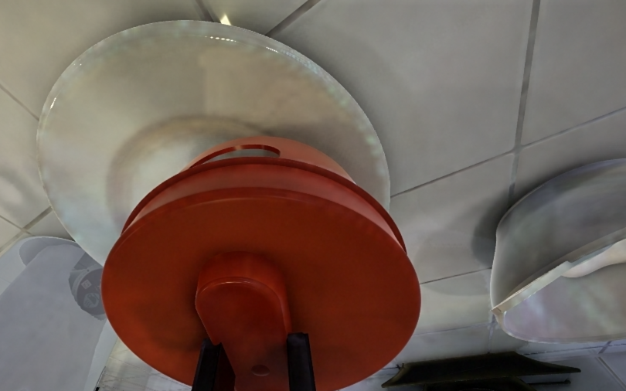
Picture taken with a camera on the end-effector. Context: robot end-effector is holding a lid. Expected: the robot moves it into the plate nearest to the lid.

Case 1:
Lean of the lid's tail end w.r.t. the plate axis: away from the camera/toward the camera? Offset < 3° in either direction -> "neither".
Toward
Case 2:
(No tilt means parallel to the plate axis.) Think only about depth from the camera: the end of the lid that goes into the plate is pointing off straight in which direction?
Away from the camera
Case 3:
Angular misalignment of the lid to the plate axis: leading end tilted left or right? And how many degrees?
Right, 1°
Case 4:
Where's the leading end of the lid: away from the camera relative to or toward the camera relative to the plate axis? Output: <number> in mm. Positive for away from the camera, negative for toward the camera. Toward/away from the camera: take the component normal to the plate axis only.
-14
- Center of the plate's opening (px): x=218, y=236
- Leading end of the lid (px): x=262, y=244
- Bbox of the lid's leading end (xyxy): [162, 136, 366, 309]
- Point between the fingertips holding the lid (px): x=258, y=346
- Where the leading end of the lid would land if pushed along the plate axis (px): x=263, y=228
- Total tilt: 11°
